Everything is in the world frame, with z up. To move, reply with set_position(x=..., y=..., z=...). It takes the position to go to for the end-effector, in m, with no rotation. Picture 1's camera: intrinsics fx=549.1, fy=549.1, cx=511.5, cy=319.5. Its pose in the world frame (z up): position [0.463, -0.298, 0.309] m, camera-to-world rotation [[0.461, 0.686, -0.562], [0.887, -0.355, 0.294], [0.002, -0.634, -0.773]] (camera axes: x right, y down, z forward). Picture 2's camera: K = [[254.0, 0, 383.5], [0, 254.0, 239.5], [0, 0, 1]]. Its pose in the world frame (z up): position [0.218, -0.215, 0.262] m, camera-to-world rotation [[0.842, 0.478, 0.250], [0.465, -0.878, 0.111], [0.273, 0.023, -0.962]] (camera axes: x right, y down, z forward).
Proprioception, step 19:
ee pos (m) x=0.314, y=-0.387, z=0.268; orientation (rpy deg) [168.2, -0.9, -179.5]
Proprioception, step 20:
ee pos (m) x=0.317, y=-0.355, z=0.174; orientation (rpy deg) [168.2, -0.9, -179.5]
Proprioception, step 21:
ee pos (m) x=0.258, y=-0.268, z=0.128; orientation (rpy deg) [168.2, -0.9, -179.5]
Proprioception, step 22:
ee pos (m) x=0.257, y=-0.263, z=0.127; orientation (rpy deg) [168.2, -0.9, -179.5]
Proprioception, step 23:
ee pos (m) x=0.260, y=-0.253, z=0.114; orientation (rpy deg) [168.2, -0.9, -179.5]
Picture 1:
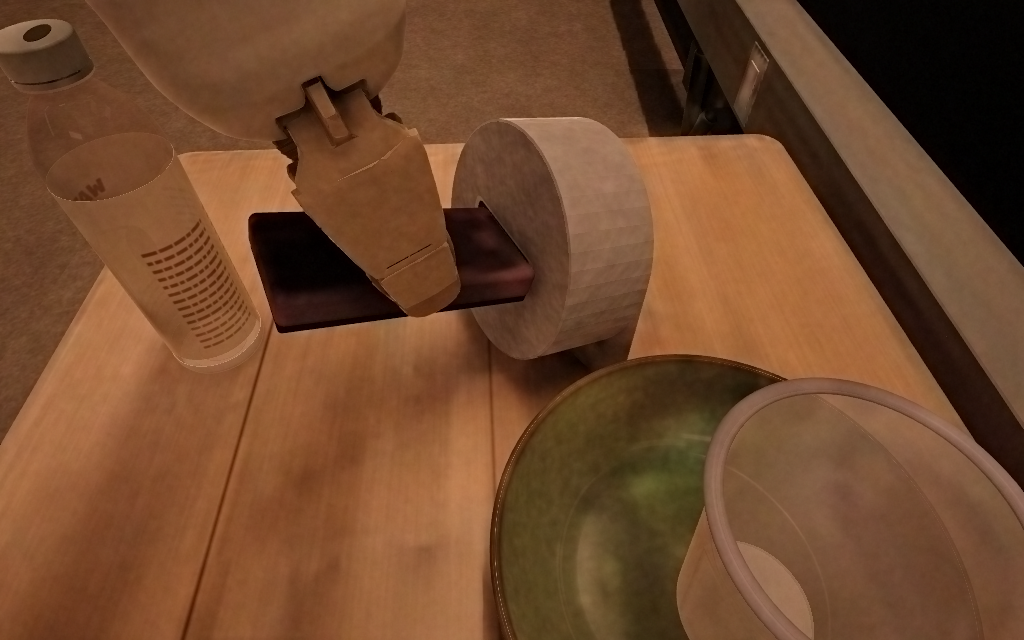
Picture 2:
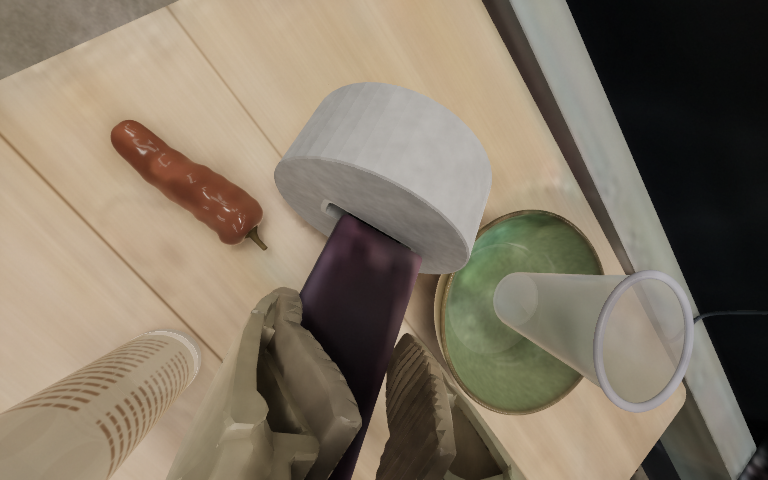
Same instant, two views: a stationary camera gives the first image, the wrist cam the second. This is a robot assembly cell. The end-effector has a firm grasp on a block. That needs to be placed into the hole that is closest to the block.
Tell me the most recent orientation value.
[168.2, -0.9, -179.5]

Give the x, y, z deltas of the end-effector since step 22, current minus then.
x=0.003, y=0.010, z=-0.013
